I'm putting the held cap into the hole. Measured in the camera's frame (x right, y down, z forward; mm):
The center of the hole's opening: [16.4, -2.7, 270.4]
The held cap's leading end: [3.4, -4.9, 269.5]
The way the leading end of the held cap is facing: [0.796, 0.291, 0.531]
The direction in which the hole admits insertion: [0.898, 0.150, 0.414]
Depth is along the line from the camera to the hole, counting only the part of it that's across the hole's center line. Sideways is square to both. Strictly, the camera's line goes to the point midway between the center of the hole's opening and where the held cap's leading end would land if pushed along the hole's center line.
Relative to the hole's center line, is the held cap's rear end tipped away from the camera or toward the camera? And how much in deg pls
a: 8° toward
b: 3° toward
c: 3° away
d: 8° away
a
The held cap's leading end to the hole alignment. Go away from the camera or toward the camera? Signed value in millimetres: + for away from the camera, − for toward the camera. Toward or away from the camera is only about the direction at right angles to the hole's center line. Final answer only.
-4.6
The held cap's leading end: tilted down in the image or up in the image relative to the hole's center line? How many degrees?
Down, 9°
